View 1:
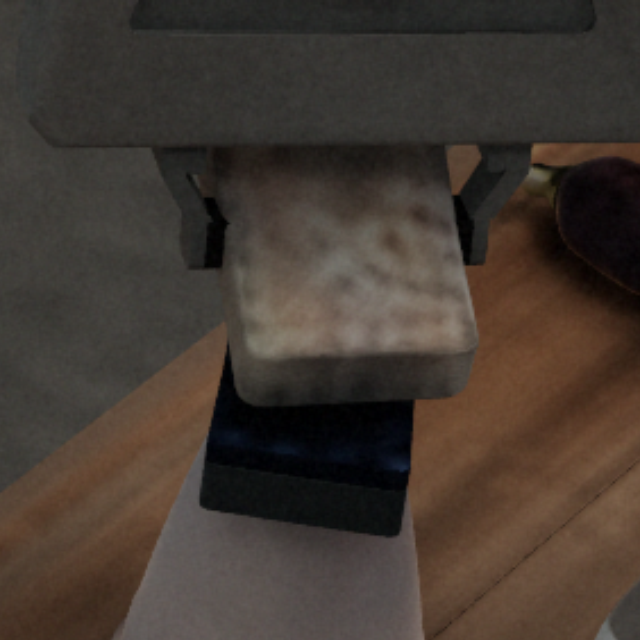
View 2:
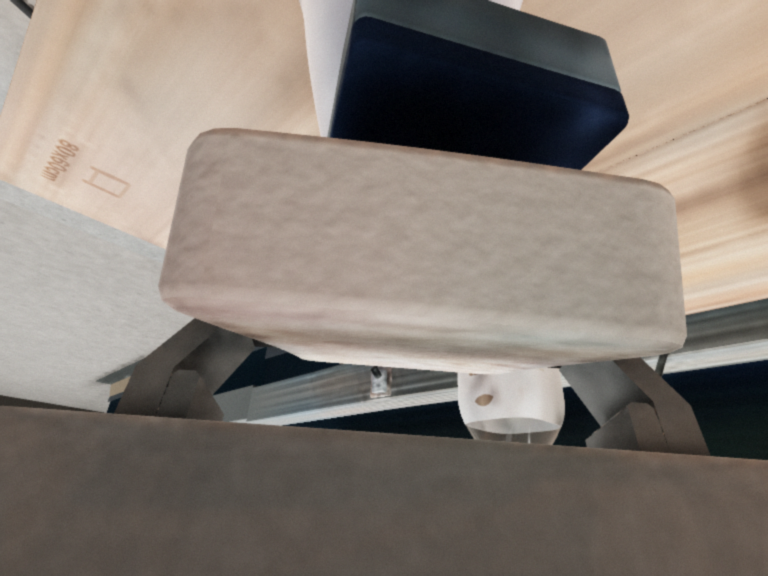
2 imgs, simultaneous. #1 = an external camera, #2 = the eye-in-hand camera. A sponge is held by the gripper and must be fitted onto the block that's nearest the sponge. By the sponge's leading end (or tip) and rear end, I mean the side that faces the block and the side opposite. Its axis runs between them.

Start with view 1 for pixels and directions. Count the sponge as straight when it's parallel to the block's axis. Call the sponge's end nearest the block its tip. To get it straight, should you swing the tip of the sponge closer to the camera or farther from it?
closer
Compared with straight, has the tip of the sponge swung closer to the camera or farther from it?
farther
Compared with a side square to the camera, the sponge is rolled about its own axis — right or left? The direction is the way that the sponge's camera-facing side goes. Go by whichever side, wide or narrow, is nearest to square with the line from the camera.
right
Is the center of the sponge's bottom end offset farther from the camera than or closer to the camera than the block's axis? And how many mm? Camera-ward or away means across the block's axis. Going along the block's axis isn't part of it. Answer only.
18.0 mm farther
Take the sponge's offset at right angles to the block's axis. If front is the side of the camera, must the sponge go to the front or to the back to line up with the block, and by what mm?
To the front, 18.0 mm.
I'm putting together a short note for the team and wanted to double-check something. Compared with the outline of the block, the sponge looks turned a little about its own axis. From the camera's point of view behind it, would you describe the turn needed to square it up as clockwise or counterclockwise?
Clockwise
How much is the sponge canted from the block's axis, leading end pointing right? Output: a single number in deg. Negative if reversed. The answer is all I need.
-3
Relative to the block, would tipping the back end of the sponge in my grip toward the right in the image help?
No
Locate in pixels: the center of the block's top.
(323, 331)
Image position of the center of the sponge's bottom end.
(329, 256)
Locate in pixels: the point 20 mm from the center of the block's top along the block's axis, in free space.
(330, 281)
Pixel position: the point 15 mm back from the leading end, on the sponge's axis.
(336, 226)
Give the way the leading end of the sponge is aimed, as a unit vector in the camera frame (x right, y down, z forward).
[-0.17, 0.59, 0.79]
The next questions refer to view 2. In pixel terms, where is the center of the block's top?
(402, 246)
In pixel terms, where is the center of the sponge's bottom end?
(416, 261)
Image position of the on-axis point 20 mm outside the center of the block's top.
(400, 302)
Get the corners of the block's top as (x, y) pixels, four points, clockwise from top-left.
(344, 31), (637, 119), (424, 329), (288, 308)
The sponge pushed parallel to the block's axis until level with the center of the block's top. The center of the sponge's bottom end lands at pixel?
(417, 213)
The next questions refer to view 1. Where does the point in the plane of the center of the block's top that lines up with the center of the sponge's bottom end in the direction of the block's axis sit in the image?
(323, 296)
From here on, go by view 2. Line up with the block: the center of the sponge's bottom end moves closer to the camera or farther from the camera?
farther
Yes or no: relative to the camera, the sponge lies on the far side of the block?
No
